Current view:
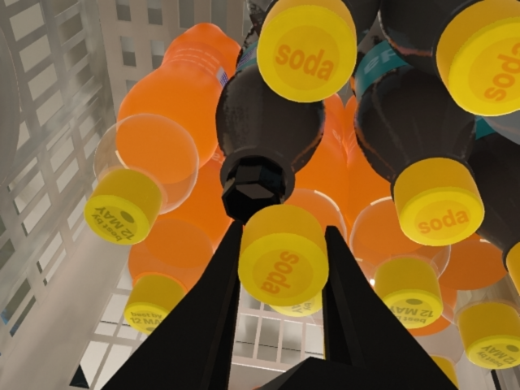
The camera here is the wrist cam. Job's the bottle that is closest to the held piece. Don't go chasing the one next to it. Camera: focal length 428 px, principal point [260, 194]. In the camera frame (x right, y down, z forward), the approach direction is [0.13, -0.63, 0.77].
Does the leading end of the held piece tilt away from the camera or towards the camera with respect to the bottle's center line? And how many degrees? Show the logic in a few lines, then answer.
If it were straight, the held piece would be seen about 45° from end-on
It's seen about 33° from end-on
Its back end leans 45 - 33 = 12° towards the camera, so its leading end points away from the camera
=> Away, 12 degrees
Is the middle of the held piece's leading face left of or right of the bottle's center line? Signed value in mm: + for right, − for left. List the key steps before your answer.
Leading end at [282, 240], bottle at [251, 204]
Gap along the axis ≈ 15.2 mm
Pushed straight on, it lands at [286, 210]
Its miss has a component of 35.0 px right
Scale that way ≈ 2.72 px/mm
Offset = 35.0 / 2.72 = 12.9 mm
=> +12.9
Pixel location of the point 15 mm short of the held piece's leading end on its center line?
[283, 266]
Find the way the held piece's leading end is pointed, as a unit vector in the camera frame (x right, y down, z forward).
[0.04, -0.45, 0.89]
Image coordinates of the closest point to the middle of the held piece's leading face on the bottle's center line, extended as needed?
[245, 233]
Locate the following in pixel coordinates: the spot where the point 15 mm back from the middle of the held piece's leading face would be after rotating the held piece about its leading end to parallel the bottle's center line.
[278, 273]
